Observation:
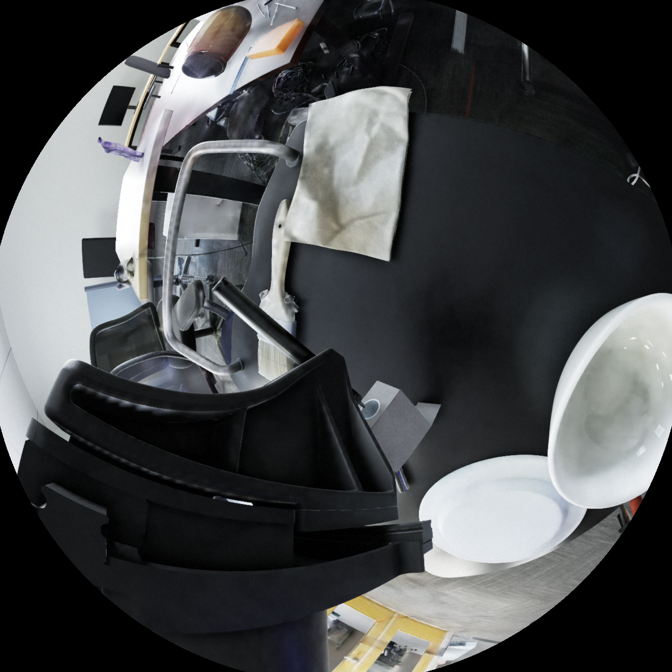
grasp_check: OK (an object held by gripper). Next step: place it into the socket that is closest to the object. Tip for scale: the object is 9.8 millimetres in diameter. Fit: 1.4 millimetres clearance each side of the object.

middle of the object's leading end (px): (365, 407)
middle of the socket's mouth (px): (369, 409)
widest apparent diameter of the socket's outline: 21 px
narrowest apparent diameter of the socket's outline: 14 px
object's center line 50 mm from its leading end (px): (307, 361)
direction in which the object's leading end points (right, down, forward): [0.63, 0.61, 0.47]
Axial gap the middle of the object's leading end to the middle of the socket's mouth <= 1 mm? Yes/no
yes
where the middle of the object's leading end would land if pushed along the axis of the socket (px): (365, 407)
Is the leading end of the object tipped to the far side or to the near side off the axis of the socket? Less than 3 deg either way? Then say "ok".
far side
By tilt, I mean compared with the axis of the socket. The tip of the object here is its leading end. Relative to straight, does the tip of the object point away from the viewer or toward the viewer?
away
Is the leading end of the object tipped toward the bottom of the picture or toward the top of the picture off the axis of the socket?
up
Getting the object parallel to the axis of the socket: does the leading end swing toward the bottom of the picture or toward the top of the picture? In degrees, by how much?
down, 3 deg
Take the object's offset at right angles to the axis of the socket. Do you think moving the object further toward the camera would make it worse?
No
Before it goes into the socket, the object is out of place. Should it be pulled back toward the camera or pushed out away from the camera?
Pulled back
